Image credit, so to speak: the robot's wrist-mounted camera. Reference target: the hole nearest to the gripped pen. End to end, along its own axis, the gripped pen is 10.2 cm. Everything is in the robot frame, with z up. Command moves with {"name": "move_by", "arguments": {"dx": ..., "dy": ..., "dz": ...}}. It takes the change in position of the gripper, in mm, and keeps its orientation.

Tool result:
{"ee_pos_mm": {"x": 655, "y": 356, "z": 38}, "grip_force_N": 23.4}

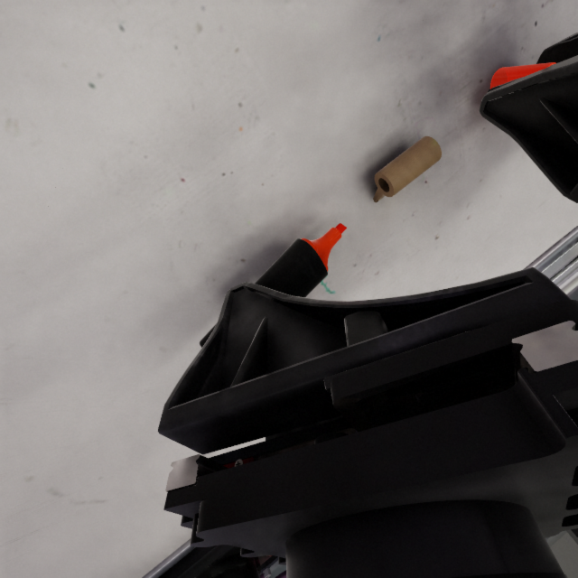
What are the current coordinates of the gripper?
{"x": 655, "y": 356, "z": 38}

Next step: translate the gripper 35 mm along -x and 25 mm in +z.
{"name": "move_by", "arguments": {"dx": -35, "dy": 0, "dz": 25}}
